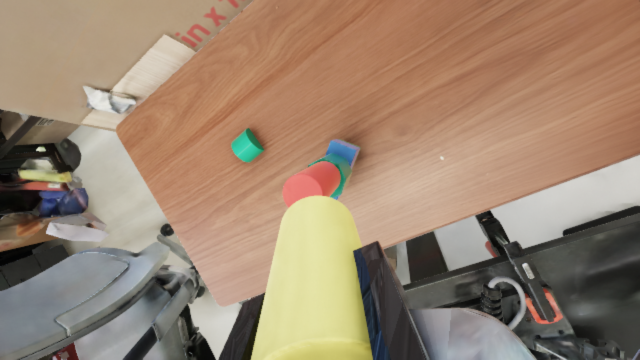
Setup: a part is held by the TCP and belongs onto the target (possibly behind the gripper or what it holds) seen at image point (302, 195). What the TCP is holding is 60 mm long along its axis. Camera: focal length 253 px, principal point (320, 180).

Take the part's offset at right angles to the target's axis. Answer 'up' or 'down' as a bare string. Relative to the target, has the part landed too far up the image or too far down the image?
up
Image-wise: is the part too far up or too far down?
Too far up
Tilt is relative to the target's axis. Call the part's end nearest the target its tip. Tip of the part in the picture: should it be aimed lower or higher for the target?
lower
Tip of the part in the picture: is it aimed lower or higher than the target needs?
higher
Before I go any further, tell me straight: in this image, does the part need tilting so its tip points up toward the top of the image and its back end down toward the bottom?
No
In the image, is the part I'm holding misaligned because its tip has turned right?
No
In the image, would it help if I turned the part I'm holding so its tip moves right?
Yes
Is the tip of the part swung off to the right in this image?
No.
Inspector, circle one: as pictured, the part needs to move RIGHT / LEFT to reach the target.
Left
